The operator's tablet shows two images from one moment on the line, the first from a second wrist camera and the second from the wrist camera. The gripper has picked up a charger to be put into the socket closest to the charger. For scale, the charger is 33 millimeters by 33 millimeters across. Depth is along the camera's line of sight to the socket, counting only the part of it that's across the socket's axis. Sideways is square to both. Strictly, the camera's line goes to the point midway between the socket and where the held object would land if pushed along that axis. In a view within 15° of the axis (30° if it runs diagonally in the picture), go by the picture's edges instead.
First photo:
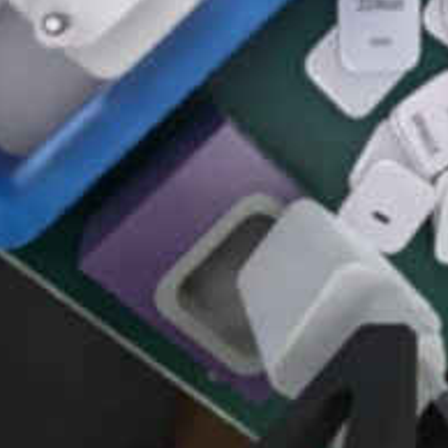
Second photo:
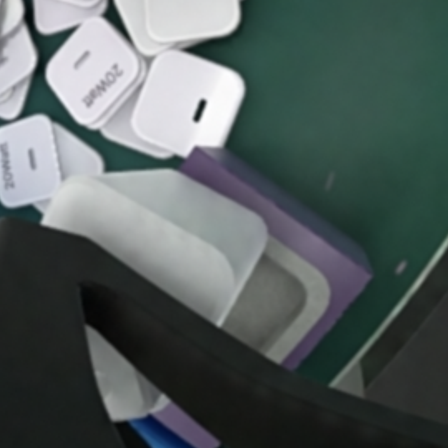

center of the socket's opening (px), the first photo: x=254, y=285
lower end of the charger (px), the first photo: x=307, y=265
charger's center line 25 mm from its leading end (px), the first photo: x=333, y=308
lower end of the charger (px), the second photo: x=186, y=250
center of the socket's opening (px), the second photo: x=219, y=303
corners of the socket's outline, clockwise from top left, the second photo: x=202, y=207, x=318, y=292, x=233, y=390, x=129, y=310
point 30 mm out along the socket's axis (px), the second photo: x=183, y=350
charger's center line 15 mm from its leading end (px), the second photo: x=166, y=263
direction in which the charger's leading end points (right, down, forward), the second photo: [0.29, 0.02, 0.96]
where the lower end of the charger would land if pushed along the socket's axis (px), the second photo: x=188, y=249
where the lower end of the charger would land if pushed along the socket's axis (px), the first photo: x=305, y=262
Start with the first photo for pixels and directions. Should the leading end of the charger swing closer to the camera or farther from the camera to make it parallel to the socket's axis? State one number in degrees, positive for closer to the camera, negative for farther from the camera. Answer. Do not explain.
-0.2
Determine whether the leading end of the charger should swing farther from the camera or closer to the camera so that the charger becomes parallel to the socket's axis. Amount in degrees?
0.2 deg farther
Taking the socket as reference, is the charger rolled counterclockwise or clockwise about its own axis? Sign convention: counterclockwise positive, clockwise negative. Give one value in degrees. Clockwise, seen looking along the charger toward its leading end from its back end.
8.4
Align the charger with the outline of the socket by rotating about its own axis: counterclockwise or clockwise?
clockwise
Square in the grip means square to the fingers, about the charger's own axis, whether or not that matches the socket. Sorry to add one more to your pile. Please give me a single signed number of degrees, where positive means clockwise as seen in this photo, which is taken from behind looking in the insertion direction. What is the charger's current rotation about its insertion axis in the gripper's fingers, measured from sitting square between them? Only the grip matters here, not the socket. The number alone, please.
-7.3
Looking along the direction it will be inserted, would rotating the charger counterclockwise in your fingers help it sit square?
No
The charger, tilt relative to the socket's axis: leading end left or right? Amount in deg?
0.1 deg left
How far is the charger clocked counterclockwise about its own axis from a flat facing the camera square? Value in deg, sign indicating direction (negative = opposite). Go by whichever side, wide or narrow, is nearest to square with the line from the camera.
21.6
